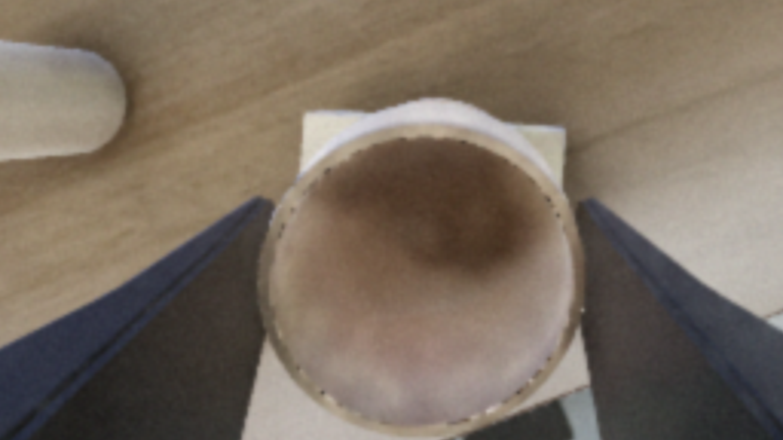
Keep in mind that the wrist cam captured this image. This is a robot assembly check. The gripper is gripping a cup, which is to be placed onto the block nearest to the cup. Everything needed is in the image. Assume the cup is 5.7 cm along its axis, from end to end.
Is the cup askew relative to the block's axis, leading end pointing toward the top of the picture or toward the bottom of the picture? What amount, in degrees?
up, 6°
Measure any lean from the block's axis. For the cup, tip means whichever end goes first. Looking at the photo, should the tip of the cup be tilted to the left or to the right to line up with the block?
To the right.
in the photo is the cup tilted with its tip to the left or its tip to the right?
left
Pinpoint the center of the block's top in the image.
(427, 184)
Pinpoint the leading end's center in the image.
(434, 191)
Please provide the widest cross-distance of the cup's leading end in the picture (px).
187 px
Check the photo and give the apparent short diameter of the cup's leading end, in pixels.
181 px
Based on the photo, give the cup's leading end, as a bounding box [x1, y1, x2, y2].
[340, 98, 527, 280]
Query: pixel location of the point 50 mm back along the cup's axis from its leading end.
(426, 268)
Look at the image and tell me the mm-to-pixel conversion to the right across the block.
4.3
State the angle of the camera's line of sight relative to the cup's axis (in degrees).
13°
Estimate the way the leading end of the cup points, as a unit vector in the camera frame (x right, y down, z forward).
[-0.05, -0.12, 0.99]
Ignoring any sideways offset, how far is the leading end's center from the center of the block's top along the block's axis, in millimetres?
Can't tell exactly from nearly end-on: probably 0 to 12 mm. A side view would settle it.
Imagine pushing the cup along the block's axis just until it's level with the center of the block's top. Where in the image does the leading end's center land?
(439, 188)
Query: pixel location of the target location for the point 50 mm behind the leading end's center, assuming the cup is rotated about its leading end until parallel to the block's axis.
(370, 231)
